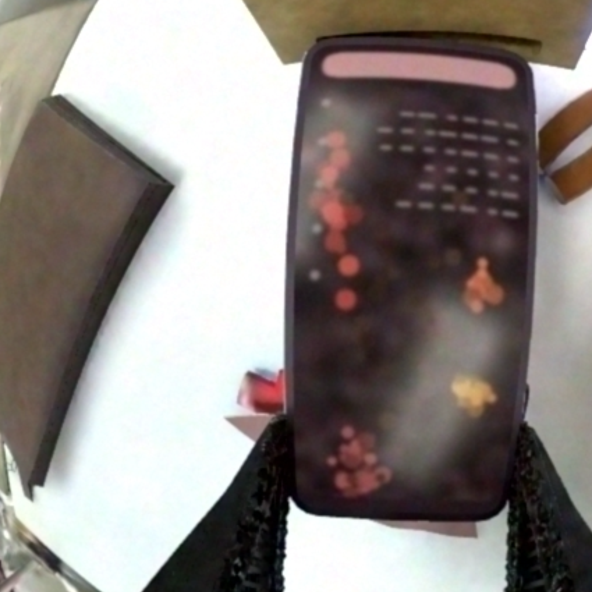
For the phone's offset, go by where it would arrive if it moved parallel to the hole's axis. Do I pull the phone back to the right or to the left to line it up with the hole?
right

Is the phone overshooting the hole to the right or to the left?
left

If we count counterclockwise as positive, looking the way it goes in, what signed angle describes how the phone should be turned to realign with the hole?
7°

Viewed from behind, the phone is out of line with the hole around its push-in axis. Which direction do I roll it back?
Counterclockwise

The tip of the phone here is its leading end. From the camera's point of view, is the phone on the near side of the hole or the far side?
The near side.

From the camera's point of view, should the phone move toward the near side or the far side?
Toward the far side.

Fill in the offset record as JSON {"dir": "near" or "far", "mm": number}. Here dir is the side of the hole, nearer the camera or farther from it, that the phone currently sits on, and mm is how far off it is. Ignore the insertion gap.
{"dir": "near", "mm": 3}

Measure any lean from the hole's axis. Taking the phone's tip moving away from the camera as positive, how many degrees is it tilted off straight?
-7°

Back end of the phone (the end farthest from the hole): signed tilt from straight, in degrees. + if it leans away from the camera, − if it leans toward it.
7°

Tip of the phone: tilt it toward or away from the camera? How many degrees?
Away, 7°
